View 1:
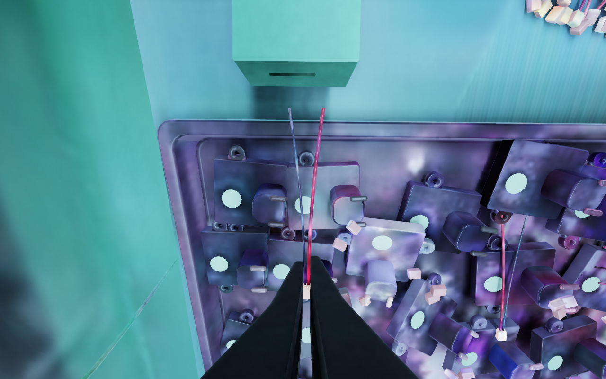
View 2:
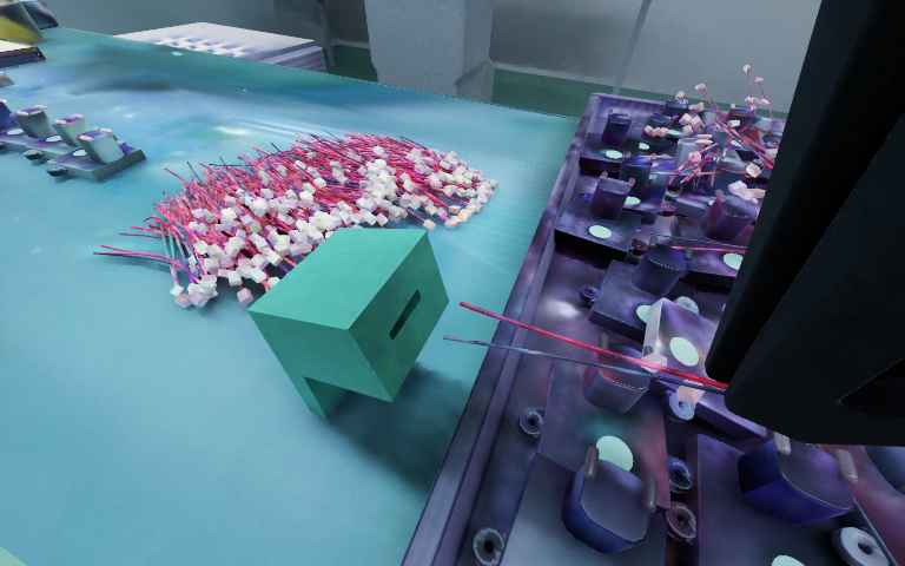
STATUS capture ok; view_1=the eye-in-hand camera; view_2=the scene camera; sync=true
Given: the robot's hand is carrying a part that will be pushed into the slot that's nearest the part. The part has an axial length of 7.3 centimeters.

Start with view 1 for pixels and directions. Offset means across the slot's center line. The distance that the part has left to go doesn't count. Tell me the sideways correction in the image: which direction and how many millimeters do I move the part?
Left, 5 mm
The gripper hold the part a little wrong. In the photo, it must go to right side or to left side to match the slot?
Left side
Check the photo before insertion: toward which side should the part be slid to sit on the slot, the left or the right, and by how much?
The left, 5 mm
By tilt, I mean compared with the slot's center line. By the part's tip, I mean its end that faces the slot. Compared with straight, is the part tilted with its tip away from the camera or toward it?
It's tilted with its tip toward the camera.
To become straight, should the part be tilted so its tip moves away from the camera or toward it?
It should be tilted so its tip moves away from the camera.
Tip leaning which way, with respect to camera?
Toward the camera.
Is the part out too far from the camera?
Yes
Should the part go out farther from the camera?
No
